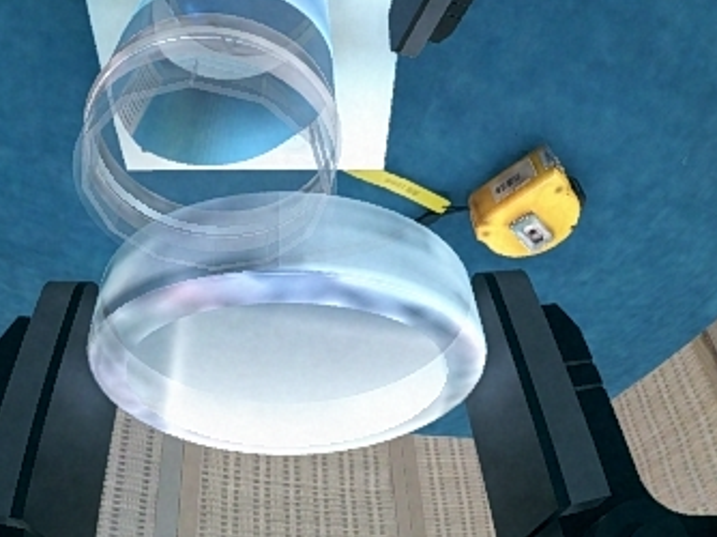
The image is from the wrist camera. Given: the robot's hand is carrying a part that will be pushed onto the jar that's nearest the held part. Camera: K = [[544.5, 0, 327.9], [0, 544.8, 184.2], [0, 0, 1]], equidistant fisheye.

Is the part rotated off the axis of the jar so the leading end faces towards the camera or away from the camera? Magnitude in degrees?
Away, 1 deg

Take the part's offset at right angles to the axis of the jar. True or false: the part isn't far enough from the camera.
True

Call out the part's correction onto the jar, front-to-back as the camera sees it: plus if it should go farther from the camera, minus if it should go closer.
+4.6 mm

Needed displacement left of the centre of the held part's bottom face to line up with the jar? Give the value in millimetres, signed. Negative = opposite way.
15.8

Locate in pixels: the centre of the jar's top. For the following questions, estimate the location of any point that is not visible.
[203, 192]

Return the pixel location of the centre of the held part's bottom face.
[286, 327]

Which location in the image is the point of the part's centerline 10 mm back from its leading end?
[286, 386]

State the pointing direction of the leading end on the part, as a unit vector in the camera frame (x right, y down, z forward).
[-0.05, -0.68, 0.73]

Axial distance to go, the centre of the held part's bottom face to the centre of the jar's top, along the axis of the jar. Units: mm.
31.3 mm

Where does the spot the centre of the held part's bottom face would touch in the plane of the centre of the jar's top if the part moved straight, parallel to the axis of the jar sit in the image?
[287, 183]
